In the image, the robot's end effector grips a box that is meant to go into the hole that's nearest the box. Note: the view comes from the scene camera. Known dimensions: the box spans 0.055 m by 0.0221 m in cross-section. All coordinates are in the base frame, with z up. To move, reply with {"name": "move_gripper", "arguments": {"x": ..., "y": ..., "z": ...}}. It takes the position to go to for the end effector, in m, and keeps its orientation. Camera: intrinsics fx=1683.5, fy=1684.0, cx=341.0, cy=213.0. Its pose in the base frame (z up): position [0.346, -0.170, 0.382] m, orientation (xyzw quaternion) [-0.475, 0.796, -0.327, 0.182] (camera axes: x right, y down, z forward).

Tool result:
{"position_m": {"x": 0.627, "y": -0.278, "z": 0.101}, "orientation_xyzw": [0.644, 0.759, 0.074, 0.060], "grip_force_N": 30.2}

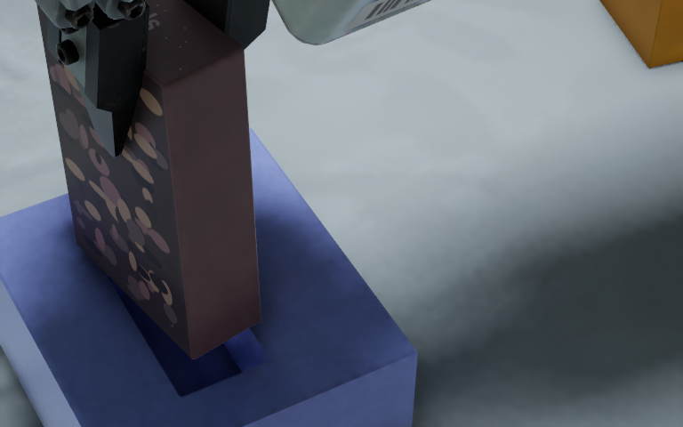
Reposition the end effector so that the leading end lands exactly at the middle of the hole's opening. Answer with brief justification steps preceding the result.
Now at {"x": 0.627, "y": -0.278, "z": 0.101}
Move by {"x": -0.005, "y": -0.001, "z": -0.004}
x: 0.627 - 0.005 = 0.622
y: -0.278 - 0.001 = -0.279
z: 0.101 - 0.004 = 0.097
=> {"name": "move_gripper", "arguments": {"x": 0.622, "y": -0.279, "z": 0.097}}

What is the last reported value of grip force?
30.2 N
